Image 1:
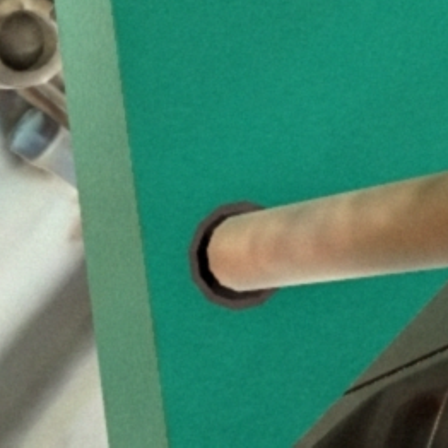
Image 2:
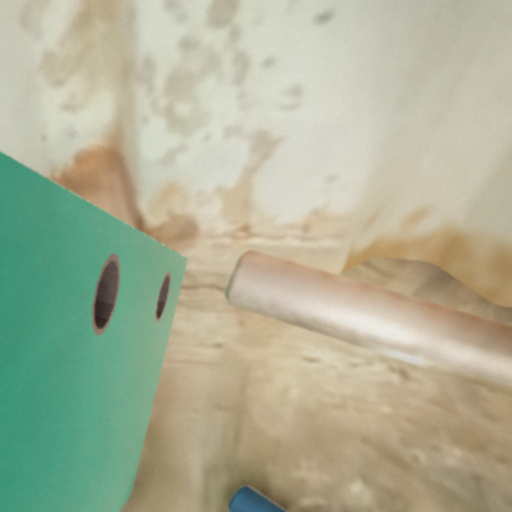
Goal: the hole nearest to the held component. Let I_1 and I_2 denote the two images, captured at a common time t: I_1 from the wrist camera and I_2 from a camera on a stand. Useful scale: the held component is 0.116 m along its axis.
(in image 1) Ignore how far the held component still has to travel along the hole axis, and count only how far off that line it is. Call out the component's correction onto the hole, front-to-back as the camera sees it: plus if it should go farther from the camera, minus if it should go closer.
+8.0 mm
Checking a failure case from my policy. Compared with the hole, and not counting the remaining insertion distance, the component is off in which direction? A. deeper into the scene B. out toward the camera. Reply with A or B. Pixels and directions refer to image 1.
B
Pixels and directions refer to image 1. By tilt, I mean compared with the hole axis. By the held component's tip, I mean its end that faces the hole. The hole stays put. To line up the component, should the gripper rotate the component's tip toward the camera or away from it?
Rotate the tip 7° away from the camera.
